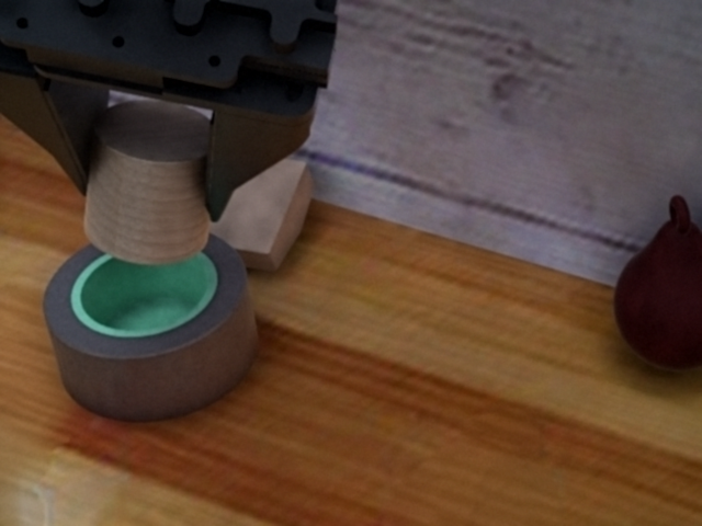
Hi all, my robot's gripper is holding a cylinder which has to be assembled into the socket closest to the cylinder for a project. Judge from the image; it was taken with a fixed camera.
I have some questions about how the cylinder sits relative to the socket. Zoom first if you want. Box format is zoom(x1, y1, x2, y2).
zoom(0, 100, 310, 410)
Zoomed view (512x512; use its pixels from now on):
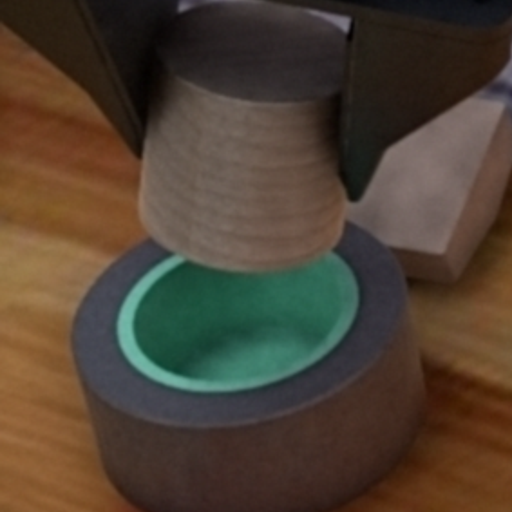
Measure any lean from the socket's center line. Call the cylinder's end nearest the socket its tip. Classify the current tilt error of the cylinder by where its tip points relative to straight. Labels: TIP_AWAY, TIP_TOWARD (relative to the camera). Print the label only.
TIP_TOWARD
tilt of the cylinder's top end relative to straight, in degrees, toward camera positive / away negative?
-4°
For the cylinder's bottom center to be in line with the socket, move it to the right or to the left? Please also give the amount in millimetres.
left, 3.4 mm
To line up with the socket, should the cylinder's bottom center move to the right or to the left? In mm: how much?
left, 3.4 mm
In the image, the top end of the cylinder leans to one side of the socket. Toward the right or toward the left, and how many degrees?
Toward the right, 16°
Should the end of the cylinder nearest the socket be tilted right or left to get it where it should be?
right
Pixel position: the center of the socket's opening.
x=238, y=310
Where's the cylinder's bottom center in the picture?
x=240, y=218
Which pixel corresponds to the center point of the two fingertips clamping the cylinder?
x=249, y=141
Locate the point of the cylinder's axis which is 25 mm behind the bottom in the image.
x=257, y=73
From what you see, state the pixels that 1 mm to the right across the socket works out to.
6.6
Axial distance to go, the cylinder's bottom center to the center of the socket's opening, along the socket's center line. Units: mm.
17.8 mm
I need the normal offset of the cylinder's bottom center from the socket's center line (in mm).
3.5 mm
